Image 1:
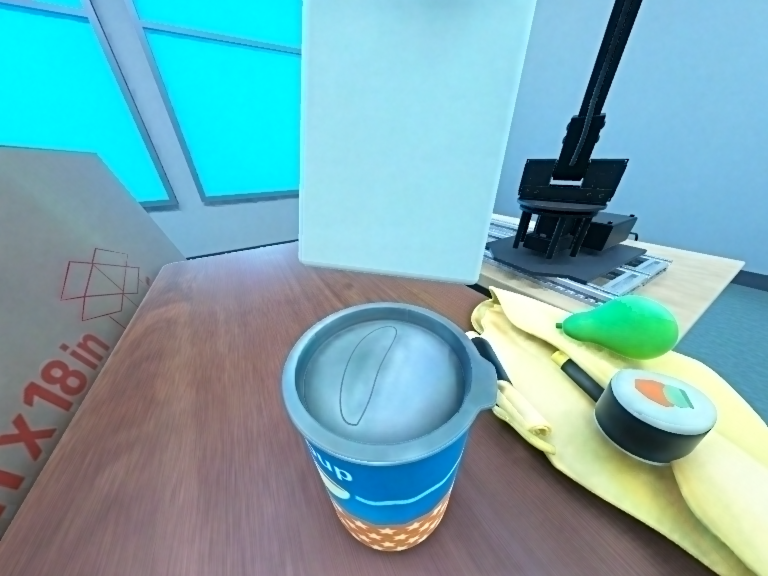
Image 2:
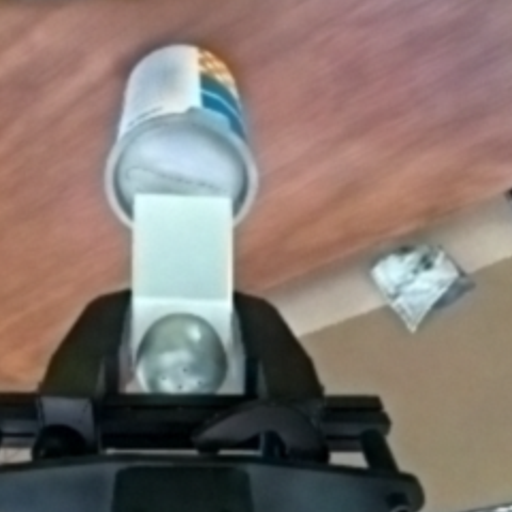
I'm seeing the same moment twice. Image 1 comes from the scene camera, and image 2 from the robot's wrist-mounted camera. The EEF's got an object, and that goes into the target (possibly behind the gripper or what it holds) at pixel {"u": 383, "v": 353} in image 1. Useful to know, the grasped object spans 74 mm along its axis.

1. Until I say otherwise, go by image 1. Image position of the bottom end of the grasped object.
[390, 248]
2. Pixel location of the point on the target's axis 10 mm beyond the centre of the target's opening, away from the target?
[382, 330]
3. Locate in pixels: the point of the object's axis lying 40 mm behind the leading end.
[415, 36]
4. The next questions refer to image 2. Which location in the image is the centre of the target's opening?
[180, 187]
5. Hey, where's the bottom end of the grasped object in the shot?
[181, 237]
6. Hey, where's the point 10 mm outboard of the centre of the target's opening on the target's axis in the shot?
[180, 200]
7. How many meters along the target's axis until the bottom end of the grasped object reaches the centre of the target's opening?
0.038 m
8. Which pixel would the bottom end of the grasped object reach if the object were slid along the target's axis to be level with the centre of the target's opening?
[181, 181]
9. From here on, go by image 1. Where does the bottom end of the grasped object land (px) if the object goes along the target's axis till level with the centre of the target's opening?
[391, 354]
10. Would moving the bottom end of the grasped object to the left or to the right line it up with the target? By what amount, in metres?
Left, 0.003 m
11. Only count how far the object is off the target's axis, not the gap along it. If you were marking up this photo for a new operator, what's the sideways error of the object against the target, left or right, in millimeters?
Right, 3 mm
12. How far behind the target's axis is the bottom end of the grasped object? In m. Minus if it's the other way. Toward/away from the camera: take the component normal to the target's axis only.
-0.001
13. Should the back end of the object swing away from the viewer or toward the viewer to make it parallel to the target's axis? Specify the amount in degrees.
Away, 0.7 degrees
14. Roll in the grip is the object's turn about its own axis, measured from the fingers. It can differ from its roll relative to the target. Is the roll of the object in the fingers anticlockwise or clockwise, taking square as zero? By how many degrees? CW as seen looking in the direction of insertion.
Clockwise, 2.0 degrees
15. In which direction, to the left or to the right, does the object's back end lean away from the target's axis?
Right
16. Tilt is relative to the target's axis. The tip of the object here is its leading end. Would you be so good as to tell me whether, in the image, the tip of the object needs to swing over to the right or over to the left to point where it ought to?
It needs to swing 6.7° over to the right.
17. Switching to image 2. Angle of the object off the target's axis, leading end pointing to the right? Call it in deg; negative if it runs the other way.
-0.4
